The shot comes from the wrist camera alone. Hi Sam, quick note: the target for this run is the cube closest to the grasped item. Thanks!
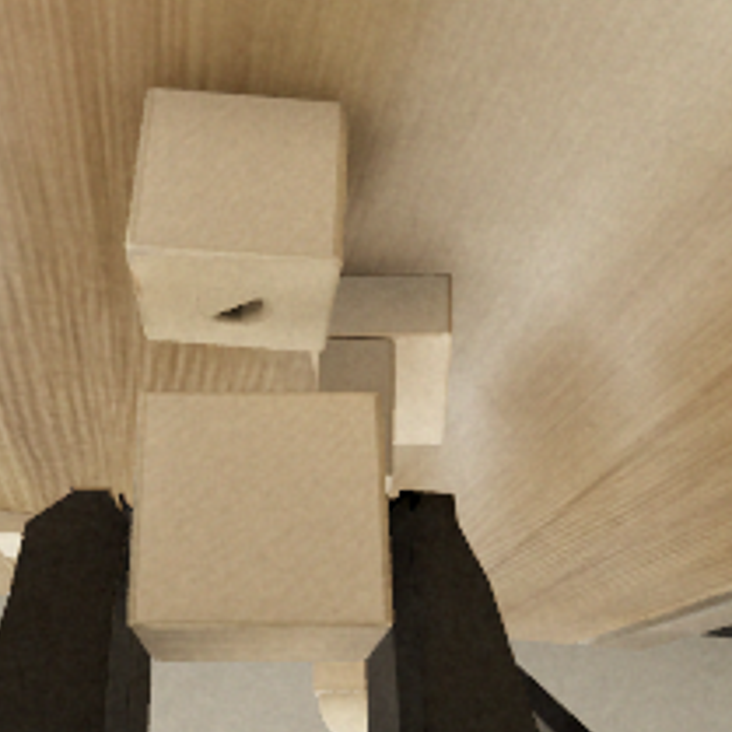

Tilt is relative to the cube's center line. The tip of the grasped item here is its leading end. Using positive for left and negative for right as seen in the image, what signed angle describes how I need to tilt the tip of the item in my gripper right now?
-4°

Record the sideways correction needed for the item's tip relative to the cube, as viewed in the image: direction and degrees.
Right, 4°

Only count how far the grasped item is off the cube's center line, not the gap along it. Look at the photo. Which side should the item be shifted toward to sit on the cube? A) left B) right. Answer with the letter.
A

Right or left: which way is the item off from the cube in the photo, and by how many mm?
Right, 5.6 mm

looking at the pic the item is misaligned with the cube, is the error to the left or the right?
to the right

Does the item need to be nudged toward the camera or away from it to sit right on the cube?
Away from it

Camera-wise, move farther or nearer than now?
Farther

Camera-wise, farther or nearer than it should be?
Nearer
